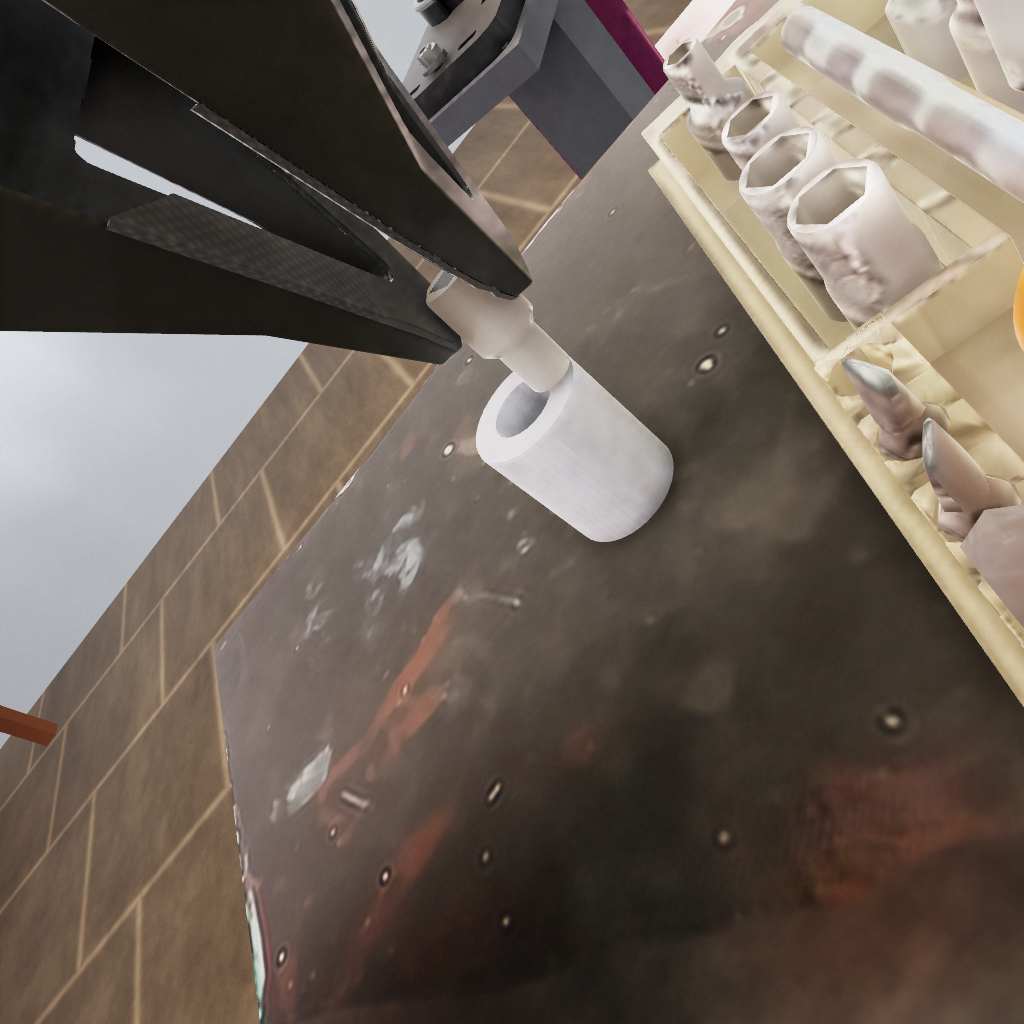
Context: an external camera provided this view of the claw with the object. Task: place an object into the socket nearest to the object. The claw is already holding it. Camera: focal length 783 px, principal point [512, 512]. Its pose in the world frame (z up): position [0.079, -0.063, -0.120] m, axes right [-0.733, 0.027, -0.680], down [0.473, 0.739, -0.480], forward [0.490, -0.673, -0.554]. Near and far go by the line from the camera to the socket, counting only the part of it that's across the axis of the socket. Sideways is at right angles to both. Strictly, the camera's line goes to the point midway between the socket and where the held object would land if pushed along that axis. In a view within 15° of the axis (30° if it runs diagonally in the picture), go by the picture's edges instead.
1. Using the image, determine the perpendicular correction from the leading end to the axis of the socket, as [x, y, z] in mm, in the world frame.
[7.5, 1.9, 0.0]

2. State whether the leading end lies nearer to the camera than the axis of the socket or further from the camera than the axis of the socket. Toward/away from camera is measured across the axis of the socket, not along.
nearer

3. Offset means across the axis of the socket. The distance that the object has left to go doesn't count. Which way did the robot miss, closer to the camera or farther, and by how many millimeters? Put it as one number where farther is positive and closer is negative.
-2 mm

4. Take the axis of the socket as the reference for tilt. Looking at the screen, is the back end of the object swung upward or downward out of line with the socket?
upward

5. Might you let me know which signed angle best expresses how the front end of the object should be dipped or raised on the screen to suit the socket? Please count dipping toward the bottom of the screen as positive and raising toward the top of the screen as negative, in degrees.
-2°

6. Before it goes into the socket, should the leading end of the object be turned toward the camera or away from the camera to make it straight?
away

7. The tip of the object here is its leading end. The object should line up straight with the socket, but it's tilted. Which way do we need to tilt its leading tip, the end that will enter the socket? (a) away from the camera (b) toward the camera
a

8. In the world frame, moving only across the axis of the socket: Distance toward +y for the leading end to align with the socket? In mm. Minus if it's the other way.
2

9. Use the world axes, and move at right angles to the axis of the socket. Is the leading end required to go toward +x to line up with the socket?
yes

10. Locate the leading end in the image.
[552, 374]

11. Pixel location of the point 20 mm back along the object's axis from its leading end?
[470, 296]

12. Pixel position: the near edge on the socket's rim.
[536, 419]

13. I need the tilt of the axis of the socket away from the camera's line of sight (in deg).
60°

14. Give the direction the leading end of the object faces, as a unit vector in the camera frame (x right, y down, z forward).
[0.69, 0.55, 0.47]

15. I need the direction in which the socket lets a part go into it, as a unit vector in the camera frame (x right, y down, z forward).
[0.68, 0.48, 0.55]

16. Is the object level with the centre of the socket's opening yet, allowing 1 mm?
yes

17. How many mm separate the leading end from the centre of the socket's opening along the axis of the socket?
0 mm

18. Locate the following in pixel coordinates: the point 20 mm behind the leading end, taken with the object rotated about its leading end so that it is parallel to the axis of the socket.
[470, 302]

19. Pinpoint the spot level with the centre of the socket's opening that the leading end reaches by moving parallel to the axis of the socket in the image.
[554, 375]

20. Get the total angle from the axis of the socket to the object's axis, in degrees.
6°
